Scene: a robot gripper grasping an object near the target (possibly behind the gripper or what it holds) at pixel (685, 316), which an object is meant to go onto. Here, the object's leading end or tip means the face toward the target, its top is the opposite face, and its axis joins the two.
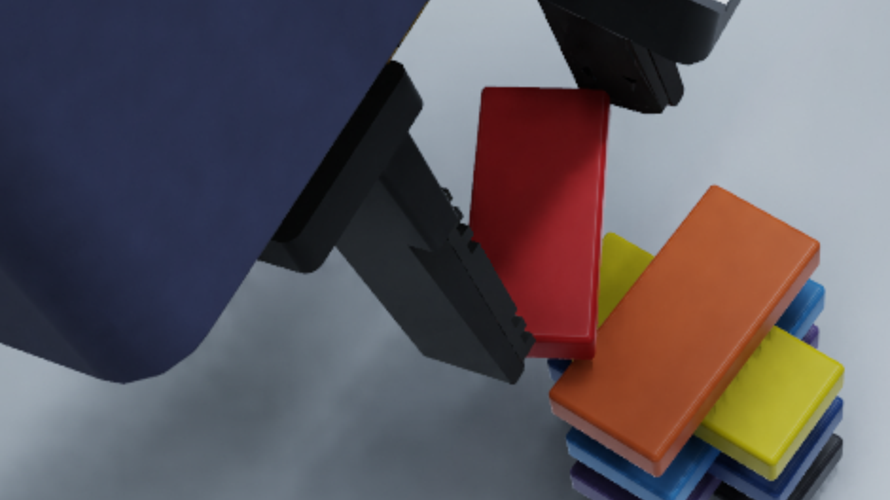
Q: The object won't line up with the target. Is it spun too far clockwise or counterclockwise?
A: It's spun 32° too far counterclockwise.

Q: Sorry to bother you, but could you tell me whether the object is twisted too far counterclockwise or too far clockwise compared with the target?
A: Counterclockwise

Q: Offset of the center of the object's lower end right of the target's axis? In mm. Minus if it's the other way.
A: -19.7

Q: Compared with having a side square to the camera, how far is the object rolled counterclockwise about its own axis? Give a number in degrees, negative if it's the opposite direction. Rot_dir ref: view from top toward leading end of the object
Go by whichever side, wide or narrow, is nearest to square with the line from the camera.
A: -10

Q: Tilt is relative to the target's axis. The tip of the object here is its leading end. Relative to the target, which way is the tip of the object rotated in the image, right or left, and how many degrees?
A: Left, 2 degrees

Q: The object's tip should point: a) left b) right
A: b

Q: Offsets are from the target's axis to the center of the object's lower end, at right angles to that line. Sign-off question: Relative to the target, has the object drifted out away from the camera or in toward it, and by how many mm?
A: Out away from the camera, 17.1 mm
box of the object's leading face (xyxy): [461, 107, 611, 362]
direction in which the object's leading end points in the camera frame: [0.08, 0.45, 0.89]
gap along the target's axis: 1.7 mm
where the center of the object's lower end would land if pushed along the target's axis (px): (539, 236)
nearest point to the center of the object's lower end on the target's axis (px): (685, 310)
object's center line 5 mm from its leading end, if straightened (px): (534, 213)
